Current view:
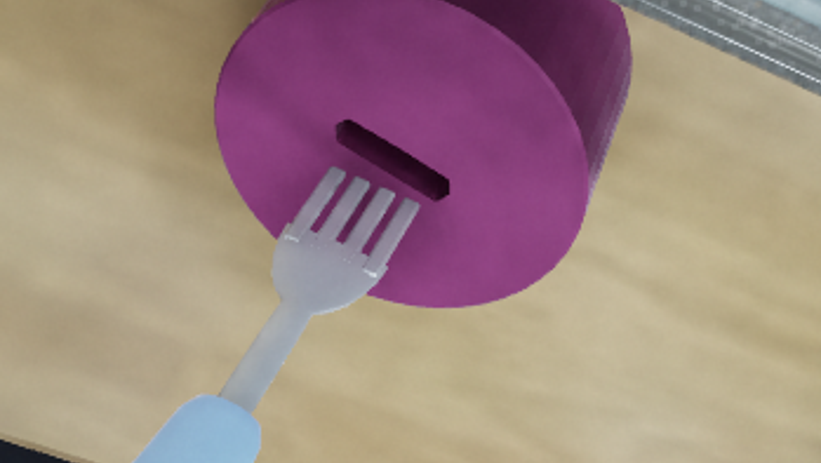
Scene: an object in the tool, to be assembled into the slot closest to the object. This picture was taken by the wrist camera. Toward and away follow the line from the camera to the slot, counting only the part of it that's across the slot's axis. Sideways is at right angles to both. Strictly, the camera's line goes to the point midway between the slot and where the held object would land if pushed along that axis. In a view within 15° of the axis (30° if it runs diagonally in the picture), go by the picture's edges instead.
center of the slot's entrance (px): (392, 159)
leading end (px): (375, 185)
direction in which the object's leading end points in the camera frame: [0.43, -0.60, 0.67]
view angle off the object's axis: 47°
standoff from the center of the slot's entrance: 2.4 mm
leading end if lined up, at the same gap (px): (388, 167)
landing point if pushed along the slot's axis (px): (379, 177)

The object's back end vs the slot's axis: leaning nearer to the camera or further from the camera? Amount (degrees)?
further, 5°

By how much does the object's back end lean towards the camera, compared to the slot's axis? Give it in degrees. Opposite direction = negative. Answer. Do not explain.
-5

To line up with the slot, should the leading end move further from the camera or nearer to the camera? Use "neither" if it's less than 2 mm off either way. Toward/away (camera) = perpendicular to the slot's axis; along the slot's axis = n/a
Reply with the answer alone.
nearer

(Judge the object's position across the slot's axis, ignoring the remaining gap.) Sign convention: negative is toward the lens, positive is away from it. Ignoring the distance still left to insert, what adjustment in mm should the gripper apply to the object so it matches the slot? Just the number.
-5.1

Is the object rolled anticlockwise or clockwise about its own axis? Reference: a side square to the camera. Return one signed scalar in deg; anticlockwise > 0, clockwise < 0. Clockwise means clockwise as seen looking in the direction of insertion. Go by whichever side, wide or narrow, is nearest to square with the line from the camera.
13

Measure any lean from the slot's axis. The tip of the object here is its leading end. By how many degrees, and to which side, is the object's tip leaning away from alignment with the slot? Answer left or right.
2 degrees, right
